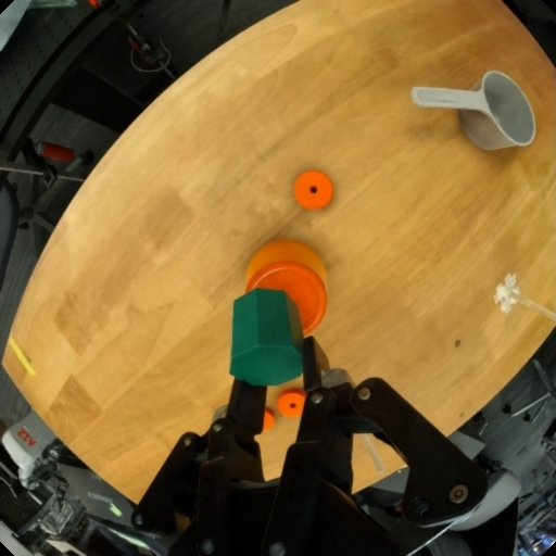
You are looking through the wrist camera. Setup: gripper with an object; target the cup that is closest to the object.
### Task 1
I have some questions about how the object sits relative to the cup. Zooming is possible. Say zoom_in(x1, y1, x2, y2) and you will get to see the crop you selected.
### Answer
zoom_in(190, 200, 400, 410)
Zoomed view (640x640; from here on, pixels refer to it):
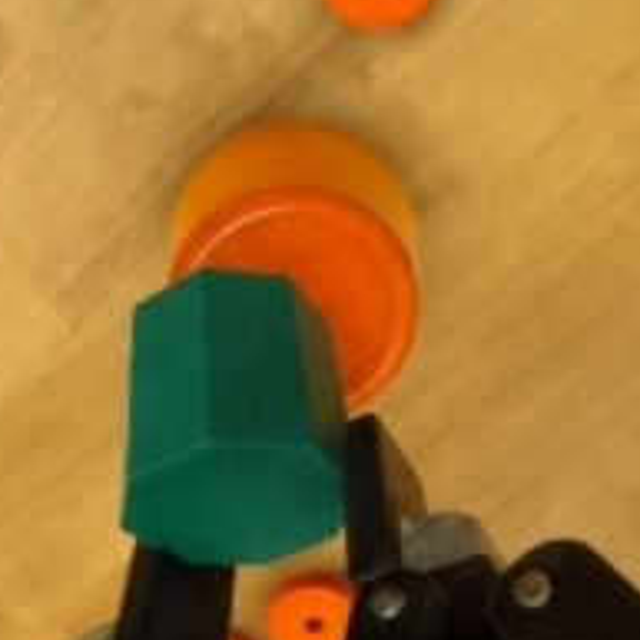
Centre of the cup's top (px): (292, 318)
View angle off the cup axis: 16.8°
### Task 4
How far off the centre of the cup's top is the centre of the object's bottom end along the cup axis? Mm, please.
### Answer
Can't tell exactly from this far: probably 17 to 35 mm. A closer look would help.
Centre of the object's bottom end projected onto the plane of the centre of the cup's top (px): (235, 308)
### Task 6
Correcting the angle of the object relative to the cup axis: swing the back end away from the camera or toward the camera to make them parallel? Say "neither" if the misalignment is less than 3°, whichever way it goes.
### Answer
Toward
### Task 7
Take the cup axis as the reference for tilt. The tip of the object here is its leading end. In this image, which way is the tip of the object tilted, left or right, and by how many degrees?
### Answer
Left, 10.6 degrees
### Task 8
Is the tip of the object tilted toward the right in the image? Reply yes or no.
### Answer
no
